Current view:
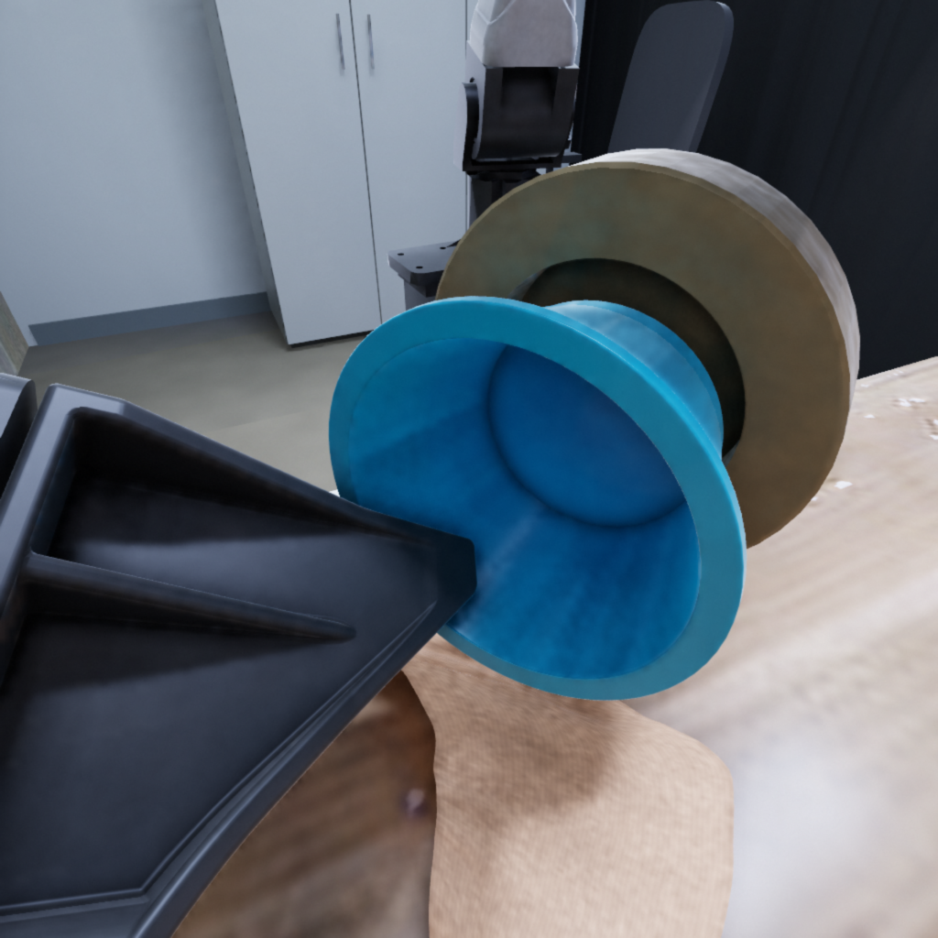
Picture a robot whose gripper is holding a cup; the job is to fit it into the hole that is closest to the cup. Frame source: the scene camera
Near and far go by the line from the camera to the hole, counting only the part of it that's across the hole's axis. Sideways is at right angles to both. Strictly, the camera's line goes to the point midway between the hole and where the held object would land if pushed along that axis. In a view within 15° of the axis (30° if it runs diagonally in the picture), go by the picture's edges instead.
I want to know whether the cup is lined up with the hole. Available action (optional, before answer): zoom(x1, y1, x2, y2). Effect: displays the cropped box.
zoom(390, 200, 840, 650)
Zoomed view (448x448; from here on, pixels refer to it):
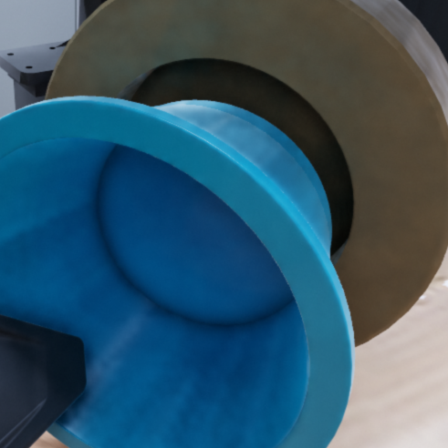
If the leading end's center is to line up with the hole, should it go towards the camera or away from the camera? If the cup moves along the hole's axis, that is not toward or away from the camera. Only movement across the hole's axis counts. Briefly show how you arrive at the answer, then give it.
Leading end at x=200, y=223, hole at x=205, y=198
Gap along the axis ≈ 4.5 mm
Pushed straight in, it lands at x=208, y=214
Its miss has a component of 9.4 px away from the camera
Scale that way ≈ 3.71 px/mm
Offset = 9.4 / 3.71 = 2.5 mm
Final answer: Towards
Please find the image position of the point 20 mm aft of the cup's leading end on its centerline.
x=161, y=265
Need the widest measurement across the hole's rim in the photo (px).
276
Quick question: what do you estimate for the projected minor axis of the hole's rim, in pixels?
237
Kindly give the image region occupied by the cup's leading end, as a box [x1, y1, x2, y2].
[95, 99, 332, 326]
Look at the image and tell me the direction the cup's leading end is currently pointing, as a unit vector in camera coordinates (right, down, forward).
[0.53, -0.47, 0.70]
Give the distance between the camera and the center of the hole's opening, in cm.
12.8 cm
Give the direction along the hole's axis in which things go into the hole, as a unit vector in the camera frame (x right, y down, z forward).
[0.56, -0.50, 0.66]
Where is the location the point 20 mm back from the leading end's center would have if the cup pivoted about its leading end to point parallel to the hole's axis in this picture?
x=158, y=268
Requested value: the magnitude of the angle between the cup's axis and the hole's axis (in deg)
3
